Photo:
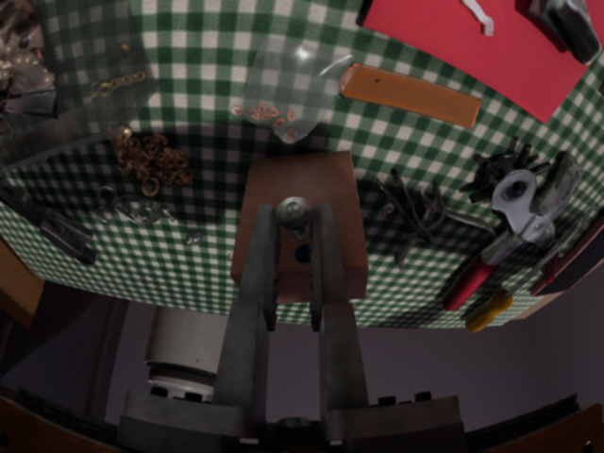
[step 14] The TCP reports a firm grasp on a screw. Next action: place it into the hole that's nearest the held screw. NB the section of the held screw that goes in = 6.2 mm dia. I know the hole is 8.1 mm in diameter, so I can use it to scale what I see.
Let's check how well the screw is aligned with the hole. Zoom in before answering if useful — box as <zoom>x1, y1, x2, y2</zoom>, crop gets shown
<zoom>250, 170, 370, 290</zoom>
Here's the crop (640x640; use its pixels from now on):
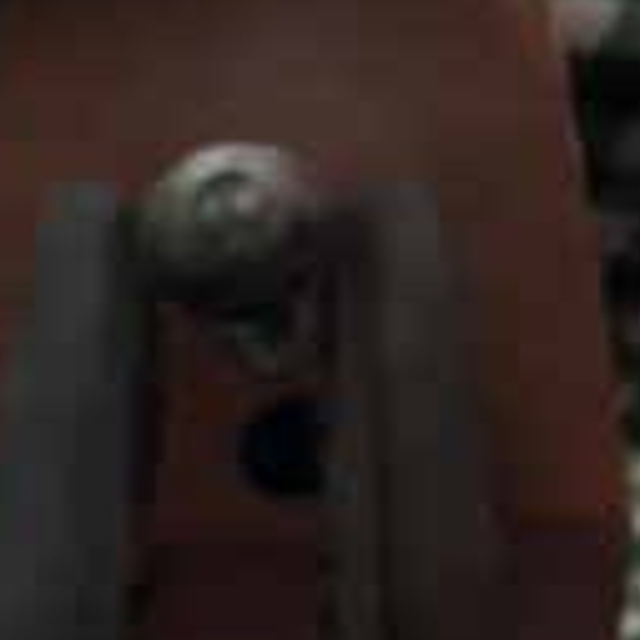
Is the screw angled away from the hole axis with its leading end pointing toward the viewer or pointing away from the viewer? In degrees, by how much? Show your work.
If it were straight, the screw would be seen about 38° from end-on
It's seen about 30° from end-on
Its rear end leans 38 - 30 = 8° toward the viewer, so its leading end points away from the viewer
So: 8° away
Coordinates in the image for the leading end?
[264, 329]
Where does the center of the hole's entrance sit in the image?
[295, 448]
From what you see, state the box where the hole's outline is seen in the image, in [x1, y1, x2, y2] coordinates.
[242, 403, 348, 494]
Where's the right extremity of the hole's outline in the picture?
[348, 435]
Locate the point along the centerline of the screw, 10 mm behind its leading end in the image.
[242, 251]
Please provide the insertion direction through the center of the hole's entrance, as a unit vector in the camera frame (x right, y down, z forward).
[0.13, 0.62, 0.77]
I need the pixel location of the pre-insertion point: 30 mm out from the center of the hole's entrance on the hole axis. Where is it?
[233, 173]
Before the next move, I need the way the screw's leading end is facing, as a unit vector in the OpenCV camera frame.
[0.13, 0.49, 0.86]
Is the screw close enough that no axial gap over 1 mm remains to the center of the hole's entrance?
No
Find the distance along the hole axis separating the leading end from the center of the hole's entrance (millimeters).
14.8
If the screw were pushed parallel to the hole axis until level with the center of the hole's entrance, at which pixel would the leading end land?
[292, 449]
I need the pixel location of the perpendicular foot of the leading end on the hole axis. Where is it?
[268, 327]
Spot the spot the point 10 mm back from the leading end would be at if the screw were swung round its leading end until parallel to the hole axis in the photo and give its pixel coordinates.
[242, 232]
